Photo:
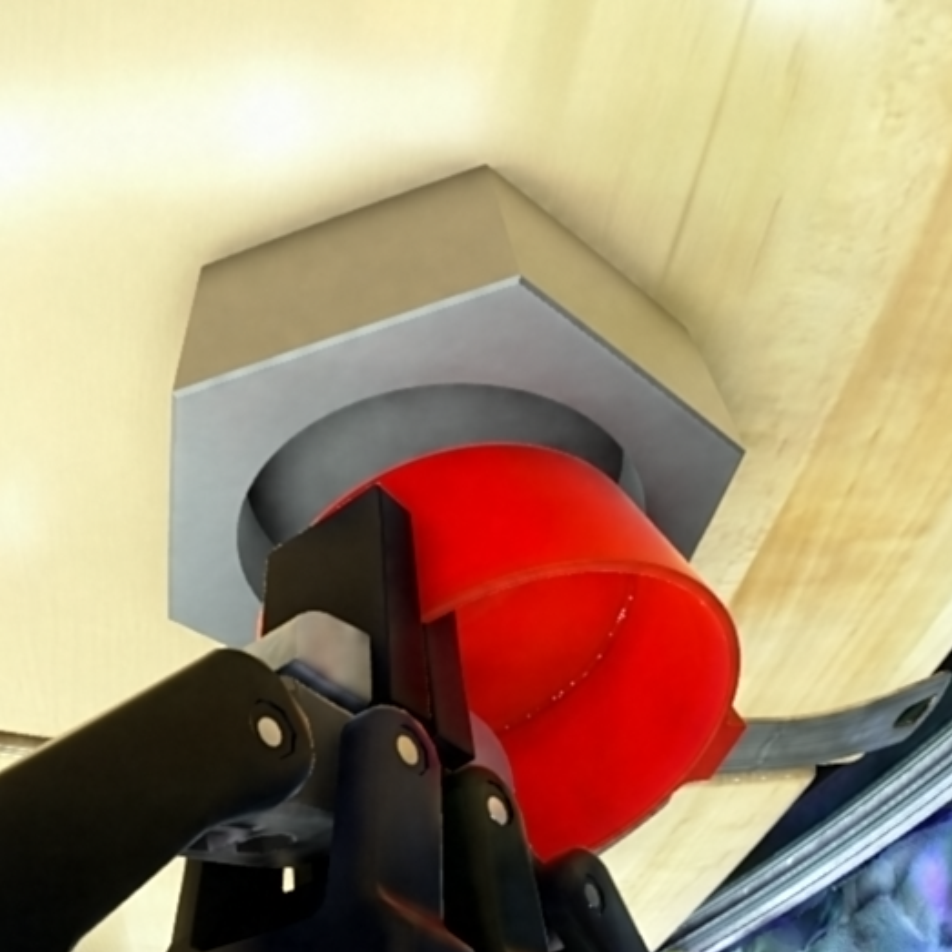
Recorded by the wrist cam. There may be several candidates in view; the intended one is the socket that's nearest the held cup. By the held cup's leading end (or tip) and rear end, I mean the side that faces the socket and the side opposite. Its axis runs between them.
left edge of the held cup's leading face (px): (262, 660)
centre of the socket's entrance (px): (443, 547)
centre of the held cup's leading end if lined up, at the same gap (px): (447, 586)

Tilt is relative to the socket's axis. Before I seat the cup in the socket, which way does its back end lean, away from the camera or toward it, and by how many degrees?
Toward the camera, by 8.0 degrees.

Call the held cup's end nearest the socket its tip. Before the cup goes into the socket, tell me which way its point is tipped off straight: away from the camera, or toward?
Away
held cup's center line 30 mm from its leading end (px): (515, 733)

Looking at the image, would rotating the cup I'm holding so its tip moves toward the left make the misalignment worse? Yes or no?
Yes

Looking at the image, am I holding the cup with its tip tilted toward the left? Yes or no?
Yes
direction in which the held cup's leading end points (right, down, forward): [-0.24, -0.44, 0.86]
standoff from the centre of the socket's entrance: 9.1 mm
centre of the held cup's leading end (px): (456, 610)

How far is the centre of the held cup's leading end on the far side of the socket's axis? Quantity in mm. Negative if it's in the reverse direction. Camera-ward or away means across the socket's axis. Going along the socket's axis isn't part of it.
+6.8
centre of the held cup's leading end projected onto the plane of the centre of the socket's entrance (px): (452, 571)
